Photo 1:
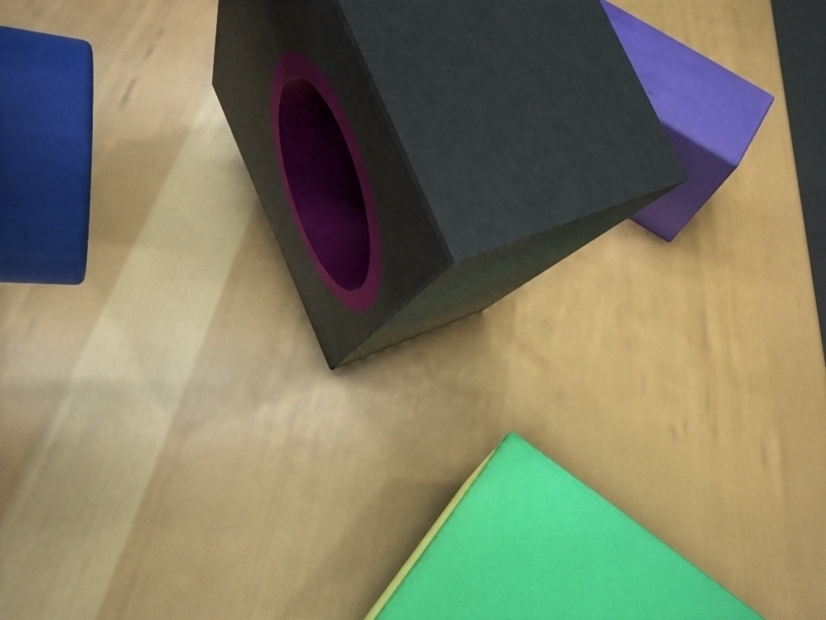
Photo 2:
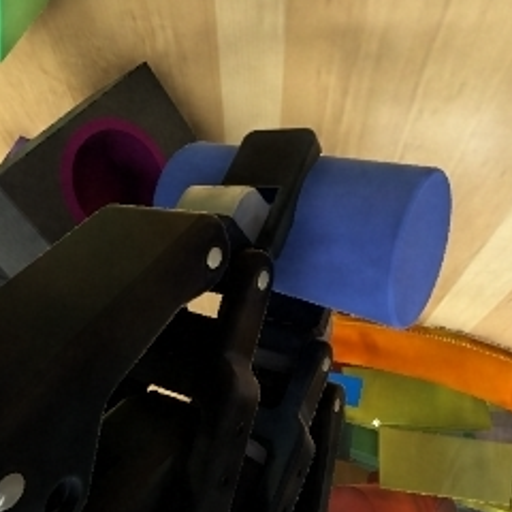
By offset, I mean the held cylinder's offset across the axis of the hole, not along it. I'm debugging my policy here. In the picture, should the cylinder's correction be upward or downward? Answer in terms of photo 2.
Upward
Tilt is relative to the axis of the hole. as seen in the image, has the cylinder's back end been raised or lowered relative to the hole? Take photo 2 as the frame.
it's been lowered.
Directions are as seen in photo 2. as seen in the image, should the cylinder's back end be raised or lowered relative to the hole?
it should be raised.
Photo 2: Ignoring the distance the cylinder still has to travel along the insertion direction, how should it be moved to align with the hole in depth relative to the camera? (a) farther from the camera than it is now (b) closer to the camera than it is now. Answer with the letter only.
a
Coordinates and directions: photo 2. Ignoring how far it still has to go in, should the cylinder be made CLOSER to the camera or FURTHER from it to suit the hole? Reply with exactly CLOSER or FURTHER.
FURTHER
